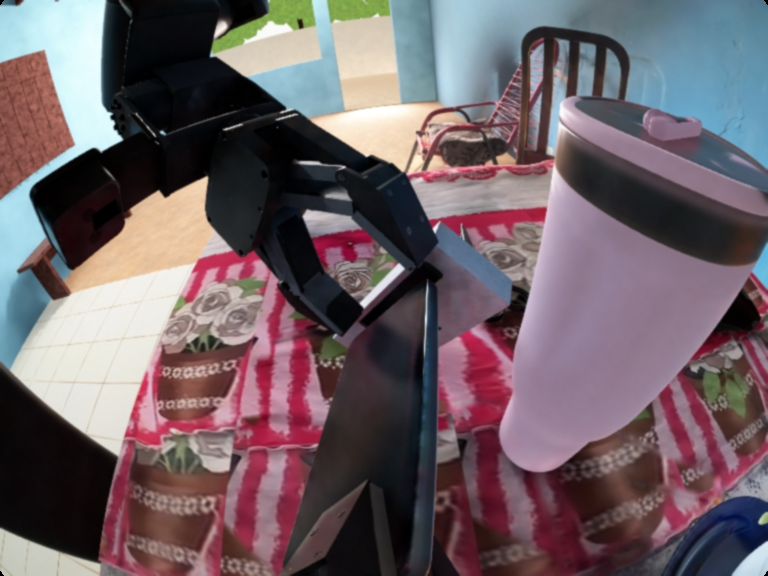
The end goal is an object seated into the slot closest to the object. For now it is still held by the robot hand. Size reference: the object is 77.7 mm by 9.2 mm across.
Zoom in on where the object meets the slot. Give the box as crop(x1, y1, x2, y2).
crop(200, 170, 550, 520)
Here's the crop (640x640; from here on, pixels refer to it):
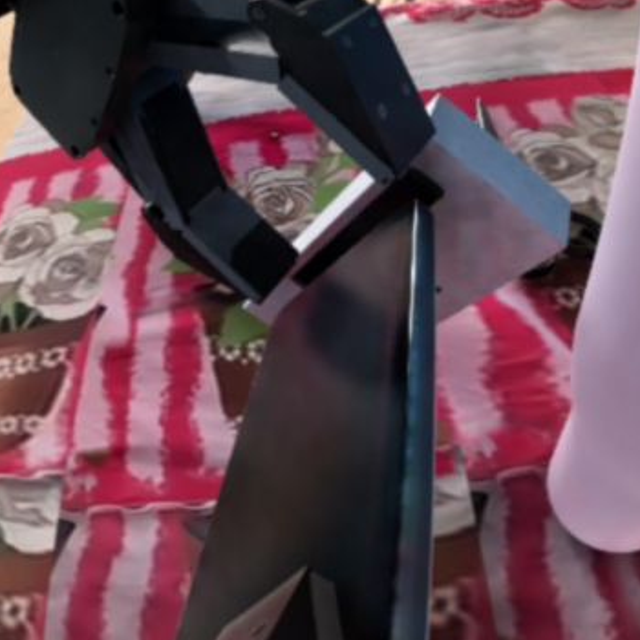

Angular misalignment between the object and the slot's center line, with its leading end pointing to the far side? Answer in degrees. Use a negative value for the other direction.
17

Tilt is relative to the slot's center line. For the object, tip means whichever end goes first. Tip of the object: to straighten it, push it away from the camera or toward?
Toward

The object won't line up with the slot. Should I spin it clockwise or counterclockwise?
Spin it 7° counterclockwise.

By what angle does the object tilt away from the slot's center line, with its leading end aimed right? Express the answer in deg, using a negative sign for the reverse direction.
-8

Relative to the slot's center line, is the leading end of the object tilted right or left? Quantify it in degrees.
left, 8°

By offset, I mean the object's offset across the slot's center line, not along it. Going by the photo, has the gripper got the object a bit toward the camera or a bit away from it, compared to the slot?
A bit toward the camera, 2.3 mm.

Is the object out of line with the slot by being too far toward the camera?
Yes
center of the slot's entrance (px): (358,242)
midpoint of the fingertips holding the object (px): (306,630)
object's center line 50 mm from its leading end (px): (329,362)
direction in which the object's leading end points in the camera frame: [0.13, -0.51, 0.85]
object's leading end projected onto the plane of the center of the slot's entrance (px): (360,238)
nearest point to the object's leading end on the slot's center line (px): (347,266)
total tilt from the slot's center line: 18°
